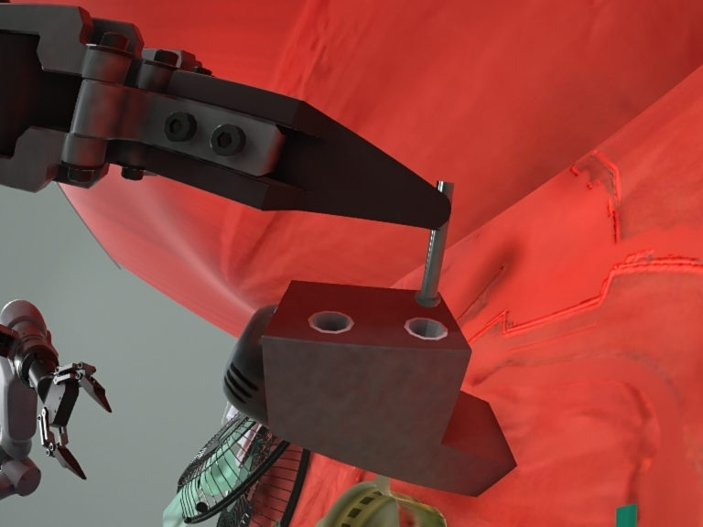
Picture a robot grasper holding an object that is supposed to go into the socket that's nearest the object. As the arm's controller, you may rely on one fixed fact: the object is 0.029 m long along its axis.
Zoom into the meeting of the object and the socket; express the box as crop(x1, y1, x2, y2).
crop(320, 220, 520, 420)
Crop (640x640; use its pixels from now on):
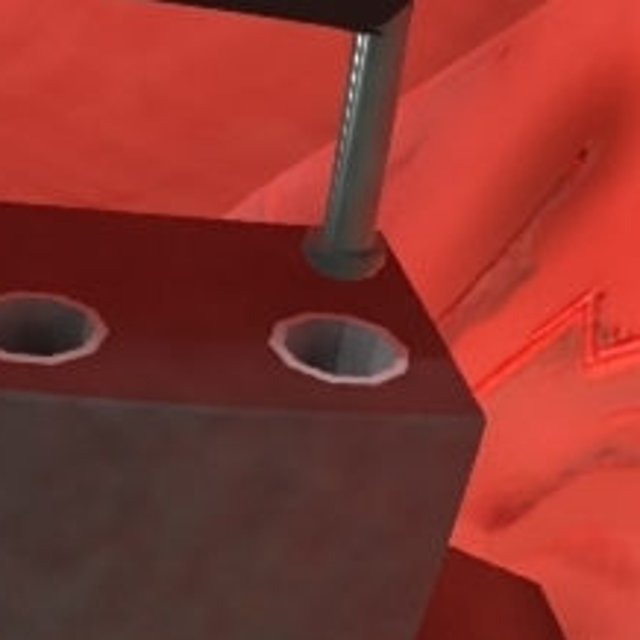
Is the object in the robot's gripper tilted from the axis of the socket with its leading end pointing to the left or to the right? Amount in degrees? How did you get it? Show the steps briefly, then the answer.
Leading end at (341, 269)
10 mm back along its center line: (364, 142)
If it were straight, that would be at (363, 142)
The difference has a component of 0.1 px to the right
At about 13.99 px/mm, that's 0.1 / 13.99 = 0.0 mm
Its rear end leans asin(0.0 / 10) = 0° that way
Final answer: 0°
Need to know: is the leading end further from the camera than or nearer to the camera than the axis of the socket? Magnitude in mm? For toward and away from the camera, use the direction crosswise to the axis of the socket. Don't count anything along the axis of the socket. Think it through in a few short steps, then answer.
Leading end at (341, 269), socket at (339, 346)
Gap along the axis ≈ 8.5 mm
Pushed straight in, it lands at (322, 367)
Its miss has a component of 24.2 px nearer to the camera
Scale that way ≈ 6.0 px/mm
Offset = 24.2 / 6.0 = 4.0 mm
Final answer: Nearer, 4.0 mm
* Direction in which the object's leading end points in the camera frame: [-0.08, 0.94, 0.33]
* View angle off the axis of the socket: 62°
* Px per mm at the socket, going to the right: 12.2
